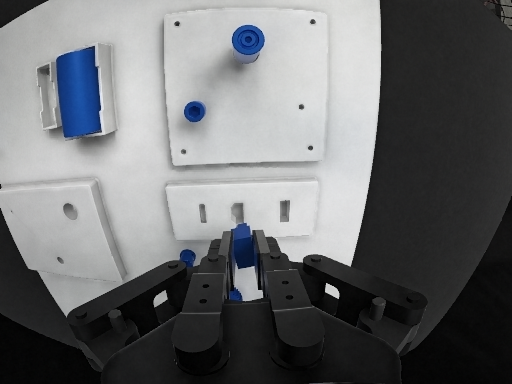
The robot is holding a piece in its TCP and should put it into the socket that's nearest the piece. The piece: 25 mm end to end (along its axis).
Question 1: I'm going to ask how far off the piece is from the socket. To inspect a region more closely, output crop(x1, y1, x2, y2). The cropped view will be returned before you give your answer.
crop(180, 160, 280, 260)
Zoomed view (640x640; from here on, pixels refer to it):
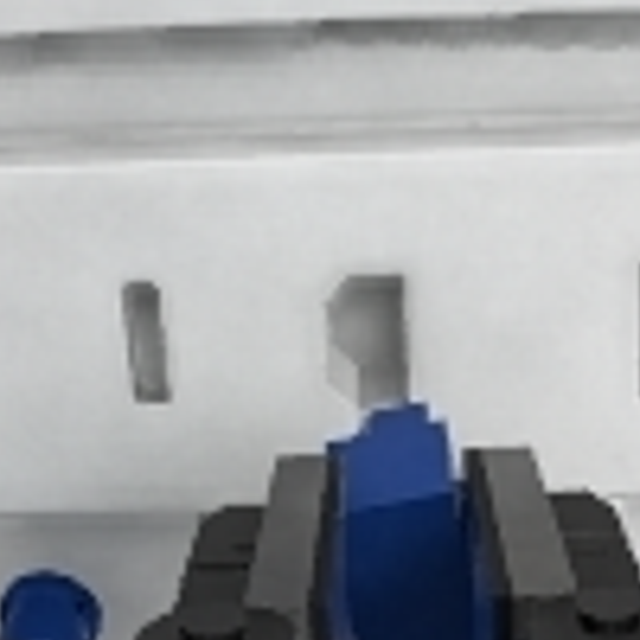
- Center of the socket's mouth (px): (364, 344)
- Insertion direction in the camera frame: [-0.06, -0.41, 0.91]
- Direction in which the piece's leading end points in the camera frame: [-0.07, -0.30, 0.95]
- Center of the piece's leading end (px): (405, 475)
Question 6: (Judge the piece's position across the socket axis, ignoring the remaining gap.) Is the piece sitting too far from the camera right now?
Yes
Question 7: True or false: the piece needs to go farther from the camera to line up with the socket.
False
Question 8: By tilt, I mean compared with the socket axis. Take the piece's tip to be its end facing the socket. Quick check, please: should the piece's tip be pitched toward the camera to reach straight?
Yes
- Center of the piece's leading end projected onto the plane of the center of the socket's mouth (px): (401, 361)
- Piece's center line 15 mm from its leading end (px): (408, 544)
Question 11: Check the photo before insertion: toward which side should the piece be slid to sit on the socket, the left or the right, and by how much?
The left, 4.4 mm
